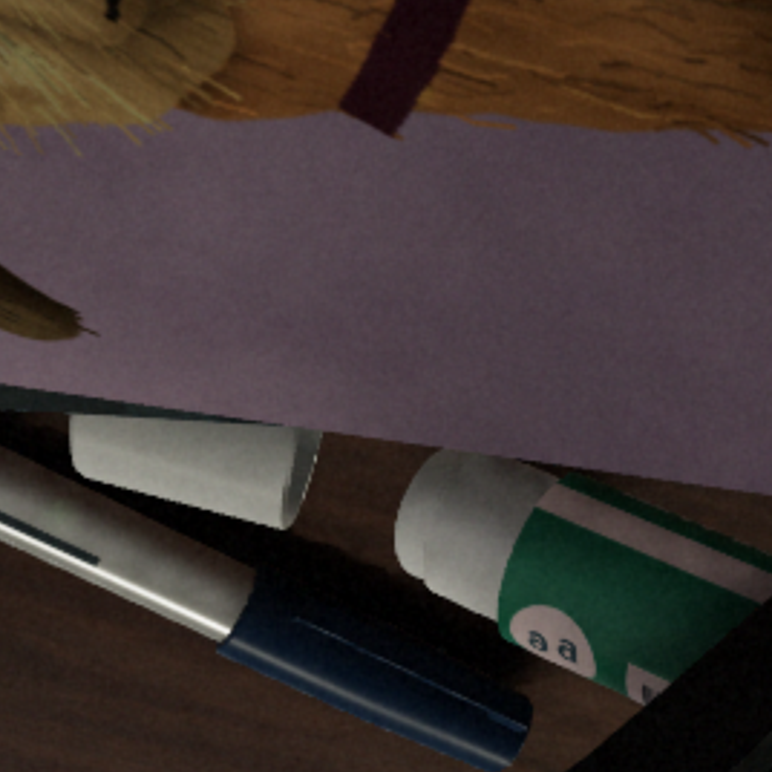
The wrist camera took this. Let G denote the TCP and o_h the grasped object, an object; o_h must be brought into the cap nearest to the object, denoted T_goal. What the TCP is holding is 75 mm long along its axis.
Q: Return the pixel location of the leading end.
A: x=430, y=506

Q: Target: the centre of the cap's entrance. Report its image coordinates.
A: x=310, y=437

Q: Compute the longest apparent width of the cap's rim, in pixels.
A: 166

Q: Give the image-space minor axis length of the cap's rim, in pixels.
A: 21

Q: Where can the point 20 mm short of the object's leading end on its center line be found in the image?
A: x=591, y=577

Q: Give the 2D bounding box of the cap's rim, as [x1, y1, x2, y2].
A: [287, 356, 332, 517]

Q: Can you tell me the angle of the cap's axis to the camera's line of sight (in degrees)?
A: 83

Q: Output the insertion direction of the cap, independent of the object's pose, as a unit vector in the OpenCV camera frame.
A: [-0.97, -0.25, -0.07]

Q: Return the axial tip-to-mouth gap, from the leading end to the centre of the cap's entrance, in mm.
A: 13.1

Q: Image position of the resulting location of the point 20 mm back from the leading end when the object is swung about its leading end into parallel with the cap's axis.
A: x=609, y=553

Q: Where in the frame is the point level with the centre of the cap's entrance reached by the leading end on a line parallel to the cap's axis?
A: x=311, y=475

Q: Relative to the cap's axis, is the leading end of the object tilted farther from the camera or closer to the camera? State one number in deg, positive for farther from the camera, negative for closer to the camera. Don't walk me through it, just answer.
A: +23

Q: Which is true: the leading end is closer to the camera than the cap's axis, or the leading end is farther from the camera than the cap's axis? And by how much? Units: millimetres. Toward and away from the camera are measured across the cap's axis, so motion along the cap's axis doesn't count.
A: Unclear from this view: probably between 3.0 mm farther and 14.0 mm farther. A closer look or another angle would help.

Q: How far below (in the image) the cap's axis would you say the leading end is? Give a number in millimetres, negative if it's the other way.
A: +3.8

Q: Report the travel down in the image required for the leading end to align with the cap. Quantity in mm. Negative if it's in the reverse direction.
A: -3.8
